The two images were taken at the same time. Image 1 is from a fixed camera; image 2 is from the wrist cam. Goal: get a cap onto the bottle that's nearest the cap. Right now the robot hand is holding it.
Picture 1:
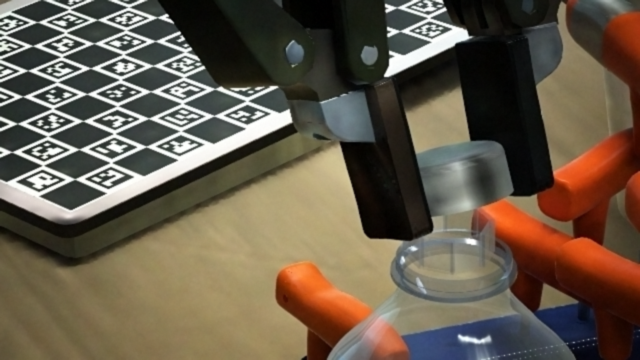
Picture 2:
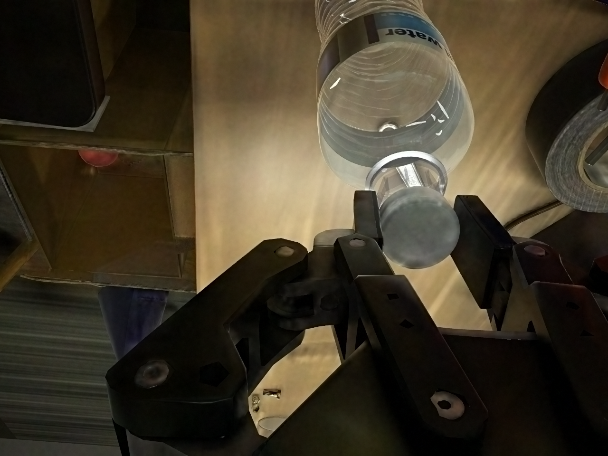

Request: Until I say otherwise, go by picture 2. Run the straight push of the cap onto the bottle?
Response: No. Swing the cap's tail end 4 degrees left and 19 degrees farther from the camera, pivoting on its leading end. Move the cap 3 mm closer to the camera. Then slide it straight on.
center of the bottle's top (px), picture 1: (449, 221)
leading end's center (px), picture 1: (458, 201)
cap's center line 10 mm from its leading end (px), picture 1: (449, 159)
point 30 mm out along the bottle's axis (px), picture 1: (449, 105)
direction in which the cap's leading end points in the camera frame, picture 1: [0.22, 0.96, 0.17]
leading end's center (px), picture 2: (413, 222)
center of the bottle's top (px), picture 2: (410, 204)
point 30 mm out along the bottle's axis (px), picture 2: (423, 272)
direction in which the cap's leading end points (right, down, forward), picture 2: [0.04, -0.46, 0.89]
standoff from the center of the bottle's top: 6 mm
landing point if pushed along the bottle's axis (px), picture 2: (411, 209)
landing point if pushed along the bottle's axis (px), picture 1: (458, 224)
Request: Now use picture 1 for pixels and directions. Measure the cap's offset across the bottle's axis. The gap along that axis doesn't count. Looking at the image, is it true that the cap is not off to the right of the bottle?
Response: No
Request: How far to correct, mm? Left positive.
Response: 2 mm
